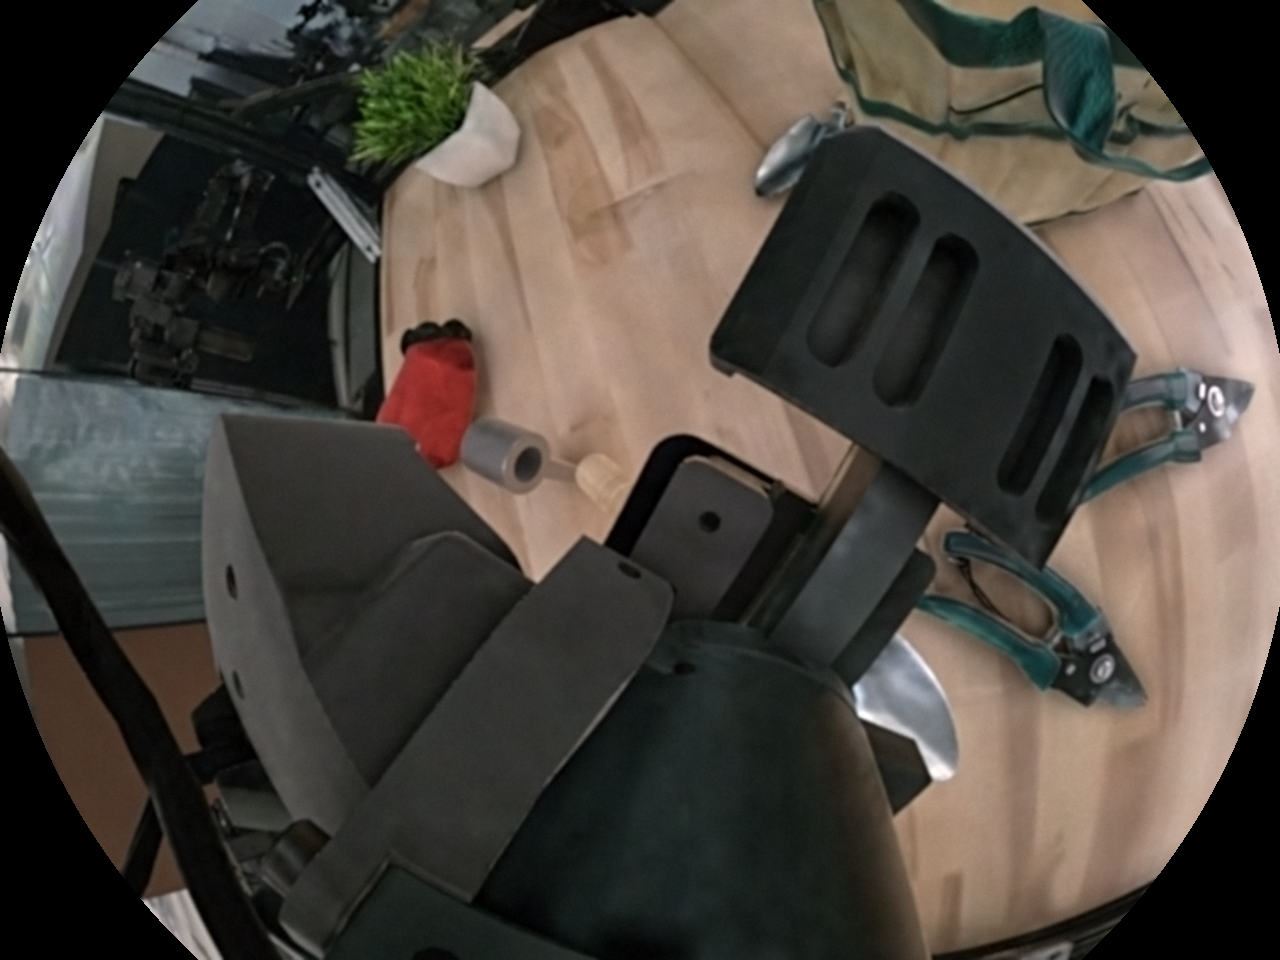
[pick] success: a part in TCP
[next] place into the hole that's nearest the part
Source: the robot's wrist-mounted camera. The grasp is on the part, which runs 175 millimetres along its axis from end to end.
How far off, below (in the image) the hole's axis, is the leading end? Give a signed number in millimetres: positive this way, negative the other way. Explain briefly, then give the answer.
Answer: Leading end at [588, 467], hole at [528, 464]
Gap along the axis ≈ 30.4 mm
Pushed straight in, it lands at [537, 446]
Its miss has a component of 20.2 px up in the image
Scale that way ≈ 2.19 px/mm
Offset = 20.2 / 2.19 = 9.2 mm
Answer: -9.2
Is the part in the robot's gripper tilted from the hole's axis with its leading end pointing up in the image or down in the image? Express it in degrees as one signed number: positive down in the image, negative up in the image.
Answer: -15
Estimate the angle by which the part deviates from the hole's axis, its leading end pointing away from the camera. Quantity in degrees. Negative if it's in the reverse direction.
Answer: 11
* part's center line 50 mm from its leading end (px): [666, 537]
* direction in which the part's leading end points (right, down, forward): [-0.62, -0.51, 0.60]
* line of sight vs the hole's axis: 49°
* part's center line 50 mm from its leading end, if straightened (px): [693, 510]
